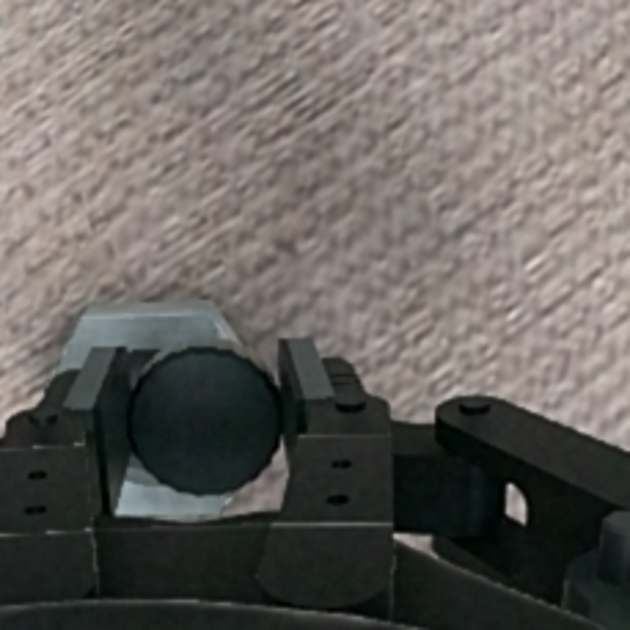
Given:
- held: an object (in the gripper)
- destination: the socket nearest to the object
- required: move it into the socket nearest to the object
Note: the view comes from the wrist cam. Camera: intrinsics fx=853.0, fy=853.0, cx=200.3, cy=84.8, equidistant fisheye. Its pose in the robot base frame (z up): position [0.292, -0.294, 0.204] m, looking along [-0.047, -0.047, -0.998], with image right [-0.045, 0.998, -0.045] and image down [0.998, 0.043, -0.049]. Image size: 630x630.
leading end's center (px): (206, 408)
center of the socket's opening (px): (152, 419)
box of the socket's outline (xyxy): [78, 349, 227, 486]
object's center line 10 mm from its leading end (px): (205, 419)
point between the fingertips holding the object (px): (204, 398)
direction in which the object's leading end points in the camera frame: [0.03, 0.17, 0.99]
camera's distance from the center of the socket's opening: 20.2 cm
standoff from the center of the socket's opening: 17 mm
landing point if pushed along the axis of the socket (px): (209, 385)
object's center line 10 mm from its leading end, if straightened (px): (204, 424)

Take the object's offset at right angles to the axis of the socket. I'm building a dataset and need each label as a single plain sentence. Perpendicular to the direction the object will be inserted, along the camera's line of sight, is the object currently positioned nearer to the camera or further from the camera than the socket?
It is positioned nearer to the camera.

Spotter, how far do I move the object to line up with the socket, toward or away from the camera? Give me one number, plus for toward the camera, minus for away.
-11 mm

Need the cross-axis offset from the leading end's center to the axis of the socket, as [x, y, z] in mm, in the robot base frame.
[9.4, -12.9, 0.0]

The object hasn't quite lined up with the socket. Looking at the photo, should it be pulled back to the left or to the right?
It should be pulled back to the left.

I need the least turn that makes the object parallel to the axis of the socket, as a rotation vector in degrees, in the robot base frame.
[0, 7, 0]

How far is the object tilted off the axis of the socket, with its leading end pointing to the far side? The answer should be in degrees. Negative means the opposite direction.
6.9

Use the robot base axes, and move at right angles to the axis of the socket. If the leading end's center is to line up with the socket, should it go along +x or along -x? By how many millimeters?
9 mm +x
